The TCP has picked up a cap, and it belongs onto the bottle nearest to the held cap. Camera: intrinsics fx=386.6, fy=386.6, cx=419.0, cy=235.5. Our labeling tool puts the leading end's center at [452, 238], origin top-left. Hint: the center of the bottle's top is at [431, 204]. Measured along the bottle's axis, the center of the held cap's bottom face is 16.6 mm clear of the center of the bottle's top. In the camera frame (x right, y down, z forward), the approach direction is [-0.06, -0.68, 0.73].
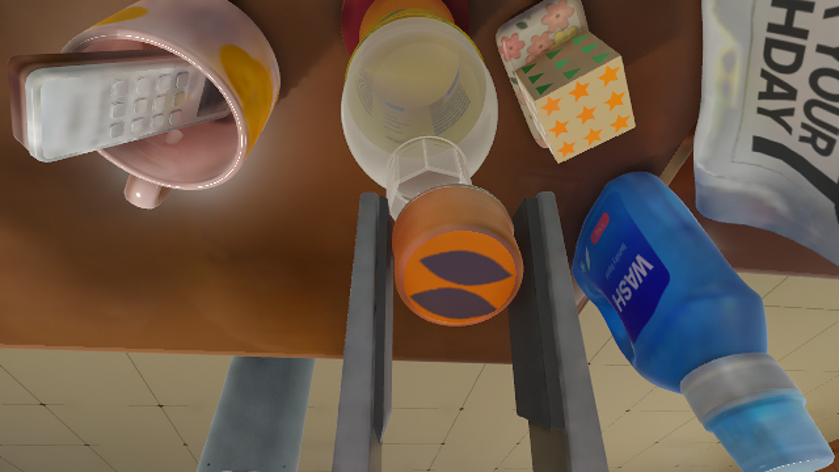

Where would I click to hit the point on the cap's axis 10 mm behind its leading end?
[455, 257]
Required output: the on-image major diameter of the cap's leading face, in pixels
120
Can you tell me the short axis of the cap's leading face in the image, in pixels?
103
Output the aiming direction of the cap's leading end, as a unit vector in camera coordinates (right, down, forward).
[-0.01, -0.50, 0.87]
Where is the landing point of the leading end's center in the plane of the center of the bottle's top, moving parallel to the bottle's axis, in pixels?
[445, 202]
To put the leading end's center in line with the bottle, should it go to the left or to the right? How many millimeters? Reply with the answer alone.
4.6 mm left
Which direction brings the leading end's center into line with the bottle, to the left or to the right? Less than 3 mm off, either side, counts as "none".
left
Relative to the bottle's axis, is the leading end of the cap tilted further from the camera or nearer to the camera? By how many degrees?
13.2° further
